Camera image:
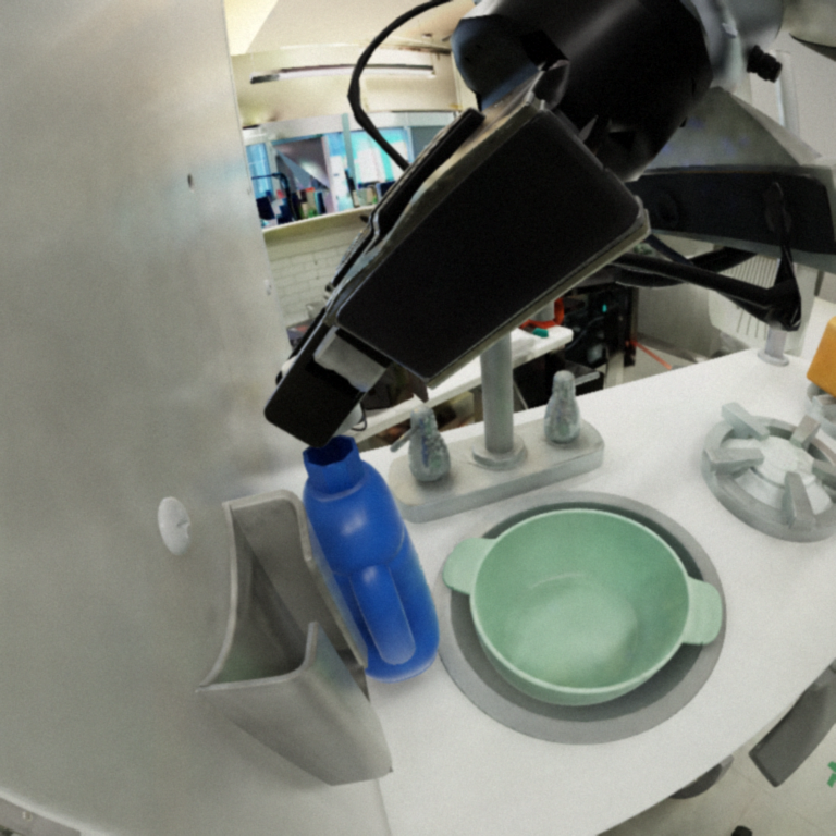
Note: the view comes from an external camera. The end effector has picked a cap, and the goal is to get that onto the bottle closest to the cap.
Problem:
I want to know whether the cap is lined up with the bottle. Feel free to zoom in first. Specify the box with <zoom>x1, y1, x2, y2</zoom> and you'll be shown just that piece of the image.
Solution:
<zoom>280, 360, 400, 480</zoom>
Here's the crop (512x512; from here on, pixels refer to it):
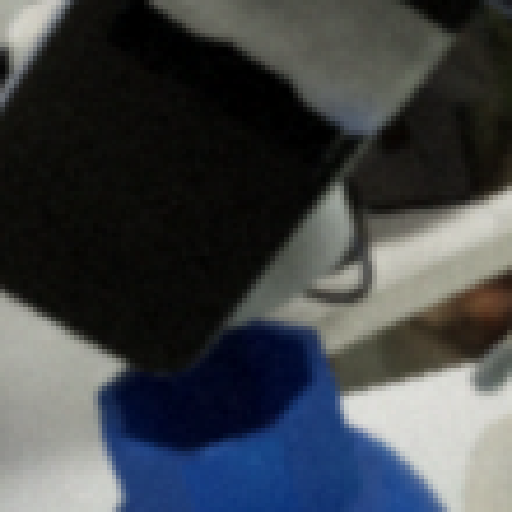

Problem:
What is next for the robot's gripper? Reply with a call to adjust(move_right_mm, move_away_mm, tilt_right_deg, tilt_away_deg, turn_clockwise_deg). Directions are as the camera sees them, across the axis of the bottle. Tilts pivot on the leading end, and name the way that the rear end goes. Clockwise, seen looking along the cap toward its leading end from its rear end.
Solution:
adjust(-1.7, -6.2, 0, -3, 0)

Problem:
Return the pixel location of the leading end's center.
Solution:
(201, 269)

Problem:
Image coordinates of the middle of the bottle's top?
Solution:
(213, 385)

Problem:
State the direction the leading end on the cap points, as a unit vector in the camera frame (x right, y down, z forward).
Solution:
[0.15, 0.87, 0.47]

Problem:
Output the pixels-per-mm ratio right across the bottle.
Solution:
12.6

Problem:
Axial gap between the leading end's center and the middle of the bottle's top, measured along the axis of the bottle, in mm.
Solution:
6.9 mm

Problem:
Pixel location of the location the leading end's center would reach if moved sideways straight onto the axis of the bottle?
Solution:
(191, 312)

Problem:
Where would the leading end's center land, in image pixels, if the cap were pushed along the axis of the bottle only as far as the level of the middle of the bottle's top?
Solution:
(221, 340)

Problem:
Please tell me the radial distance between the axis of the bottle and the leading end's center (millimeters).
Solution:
6.4 mm
